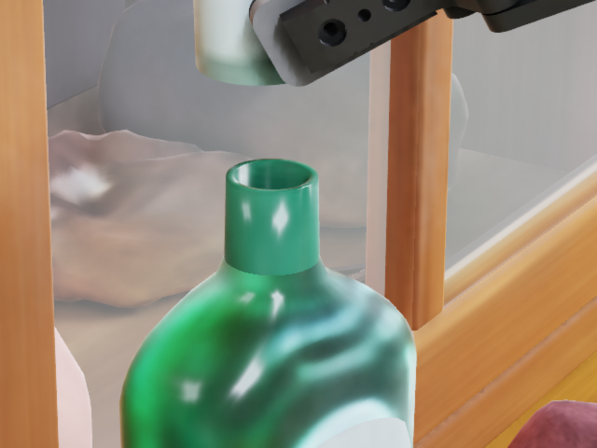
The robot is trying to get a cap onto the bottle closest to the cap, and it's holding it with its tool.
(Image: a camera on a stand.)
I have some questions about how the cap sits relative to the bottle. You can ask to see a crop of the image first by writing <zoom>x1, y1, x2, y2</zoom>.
<zoom>140, 0, 390, 250</zoom>
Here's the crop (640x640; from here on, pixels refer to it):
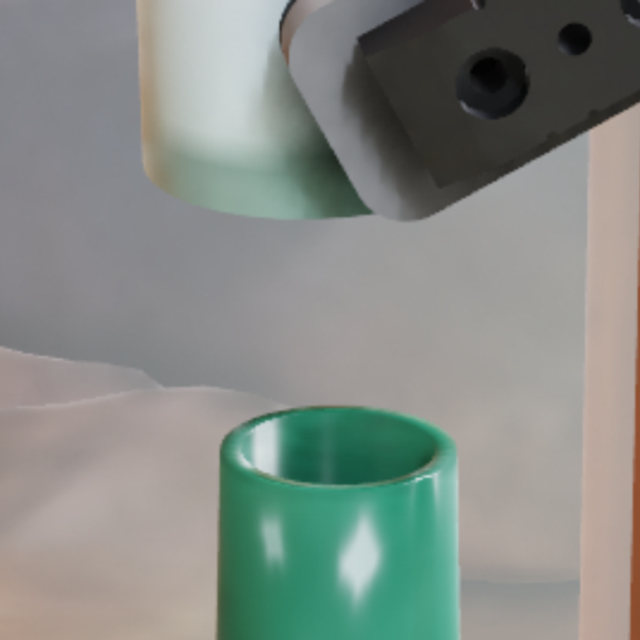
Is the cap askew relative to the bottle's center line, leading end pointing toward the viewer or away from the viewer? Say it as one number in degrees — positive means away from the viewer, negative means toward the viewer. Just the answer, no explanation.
1.2
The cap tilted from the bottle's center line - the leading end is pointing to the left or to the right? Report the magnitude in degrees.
1.5° right
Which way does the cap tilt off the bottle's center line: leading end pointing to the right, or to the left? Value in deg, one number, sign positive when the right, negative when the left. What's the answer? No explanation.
1.5
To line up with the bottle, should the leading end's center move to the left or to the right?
right
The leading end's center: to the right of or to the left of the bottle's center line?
left
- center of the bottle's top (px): (338, 448)
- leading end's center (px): (313, 158)
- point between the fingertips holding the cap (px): (360, 18)
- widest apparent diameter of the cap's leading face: 339 px
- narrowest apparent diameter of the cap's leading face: 118 px
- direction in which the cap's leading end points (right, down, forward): [0.02, 0.91, 0.41]
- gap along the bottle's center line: 28 mm
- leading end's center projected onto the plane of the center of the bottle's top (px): (313, 448)
